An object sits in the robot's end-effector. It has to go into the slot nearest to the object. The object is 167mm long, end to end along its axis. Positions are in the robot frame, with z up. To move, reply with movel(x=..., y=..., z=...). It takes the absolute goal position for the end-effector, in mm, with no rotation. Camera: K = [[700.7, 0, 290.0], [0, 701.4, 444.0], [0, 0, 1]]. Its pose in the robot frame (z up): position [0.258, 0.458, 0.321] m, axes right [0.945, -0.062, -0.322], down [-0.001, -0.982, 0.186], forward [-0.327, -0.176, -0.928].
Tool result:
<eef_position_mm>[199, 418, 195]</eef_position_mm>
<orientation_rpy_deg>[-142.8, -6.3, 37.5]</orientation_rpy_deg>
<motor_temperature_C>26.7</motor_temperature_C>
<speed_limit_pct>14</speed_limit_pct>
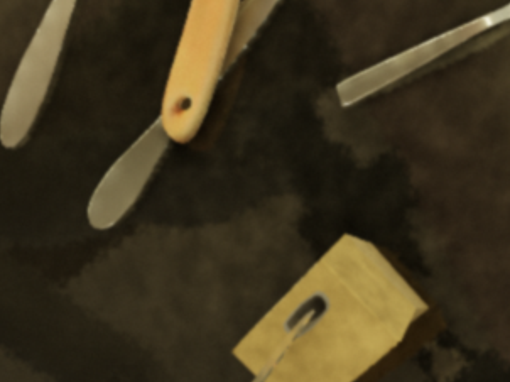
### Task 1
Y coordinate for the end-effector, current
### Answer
418

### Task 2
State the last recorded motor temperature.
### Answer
26.7 C
